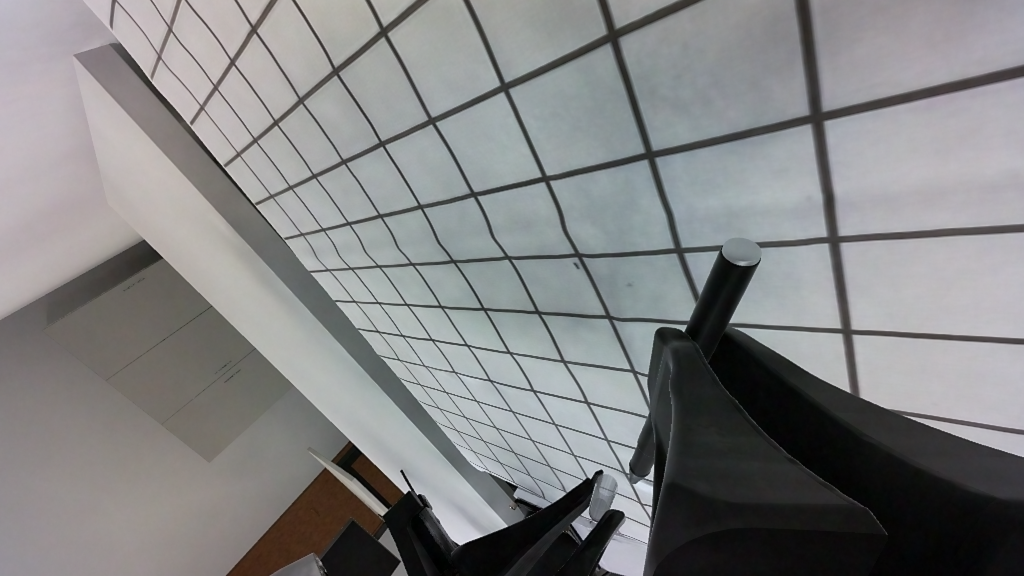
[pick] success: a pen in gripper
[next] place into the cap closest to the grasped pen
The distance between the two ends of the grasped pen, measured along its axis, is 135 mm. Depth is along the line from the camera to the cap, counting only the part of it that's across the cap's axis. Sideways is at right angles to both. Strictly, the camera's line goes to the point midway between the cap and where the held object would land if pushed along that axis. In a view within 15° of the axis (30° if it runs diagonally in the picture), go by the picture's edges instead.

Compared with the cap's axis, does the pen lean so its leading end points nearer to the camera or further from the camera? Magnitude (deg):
1° nearer
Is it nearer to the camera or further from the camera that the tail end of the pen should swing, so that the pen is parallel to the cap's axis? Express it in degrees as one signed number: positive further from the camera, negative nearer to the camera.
-1
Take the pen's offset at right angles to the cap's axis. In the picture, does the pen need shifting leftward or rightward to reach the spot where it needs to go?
It needs shifting leftward.
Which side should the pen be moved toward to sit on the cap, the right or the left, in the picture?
left
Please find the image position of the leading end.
(633, 480)
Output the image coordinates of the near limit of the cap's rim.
(603, 494)
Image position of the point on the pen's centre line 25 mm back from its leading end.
(644, 457)
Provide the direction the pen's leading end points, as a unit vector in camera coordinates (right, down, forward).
[0.04, 0.68, 0.73]
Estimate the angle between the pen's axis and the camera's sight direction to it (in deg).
22
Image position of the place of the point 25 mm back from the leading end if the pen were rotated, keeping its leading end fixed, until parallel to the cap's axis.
(643, 458)
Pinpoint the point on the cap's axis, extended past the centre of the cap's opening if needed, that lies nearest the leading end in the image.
(608, 479)
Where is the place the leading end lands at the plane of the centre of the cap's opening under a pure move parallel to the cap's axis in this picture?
(631, 485)
